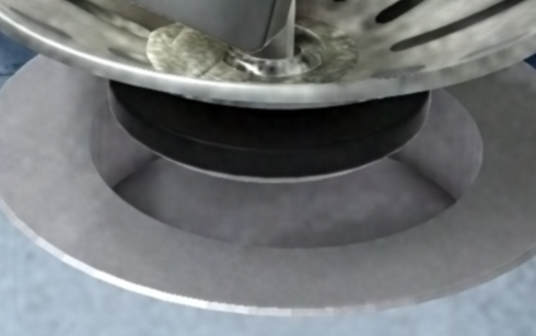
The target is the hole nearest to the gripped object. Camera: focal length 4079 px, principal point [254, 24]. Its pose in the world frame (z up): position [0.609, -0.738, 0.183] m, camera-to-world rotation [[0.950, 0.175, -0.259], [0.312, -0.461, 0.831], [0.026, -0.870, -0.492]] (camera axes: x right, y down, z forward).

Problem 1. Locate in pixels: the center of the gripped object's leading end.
[268, 121]
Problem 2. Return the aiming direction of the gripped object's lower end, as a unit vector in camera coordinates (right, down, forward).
[-0.03, 0.90, 0.44]
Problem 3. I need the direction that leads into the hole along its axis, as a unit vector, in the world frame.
[0.00, 0.00, -1.00]
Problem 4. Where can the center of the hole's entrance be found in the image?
[285, 141]
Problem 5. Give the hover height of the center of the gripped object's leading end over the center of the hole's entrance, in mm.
2.4
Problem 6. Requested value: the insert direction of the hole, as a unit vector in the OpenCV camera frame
[-0.03, 0.87, 0.49]
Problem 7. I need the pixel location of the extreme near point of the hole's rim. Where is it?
[282, 248]
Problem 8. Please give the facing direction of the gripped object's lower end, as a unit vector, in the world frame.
[0.02, -0.06, -1.00]
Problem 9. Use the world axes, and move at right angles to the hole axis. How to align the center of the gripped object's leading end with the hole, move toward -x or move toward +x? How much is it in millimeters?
2.5 mm +x
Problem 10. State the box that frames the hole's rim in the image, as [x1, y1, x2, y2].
[88, 43, 483, 248]
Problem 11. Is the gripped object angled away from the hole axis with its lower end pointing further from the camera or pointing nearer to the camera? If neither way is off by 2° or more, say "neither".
nearer
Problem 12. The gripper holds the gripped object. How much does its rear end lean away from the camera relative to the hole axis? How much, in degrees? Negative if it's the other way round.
3
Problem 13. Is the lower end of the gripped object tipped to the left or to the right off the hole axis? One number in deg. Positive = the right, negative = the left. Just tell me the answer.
0
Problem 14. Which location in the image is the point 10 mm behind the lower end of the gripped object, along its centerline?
[270, 52]
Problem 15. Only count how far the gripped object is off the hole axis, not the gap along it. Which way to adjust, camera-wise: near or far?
Near.
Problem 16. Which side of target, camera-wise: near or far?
Far.
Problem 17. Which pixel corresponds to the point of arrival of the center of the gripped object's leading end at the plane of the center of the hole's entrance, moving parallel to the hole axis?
[267, 137]
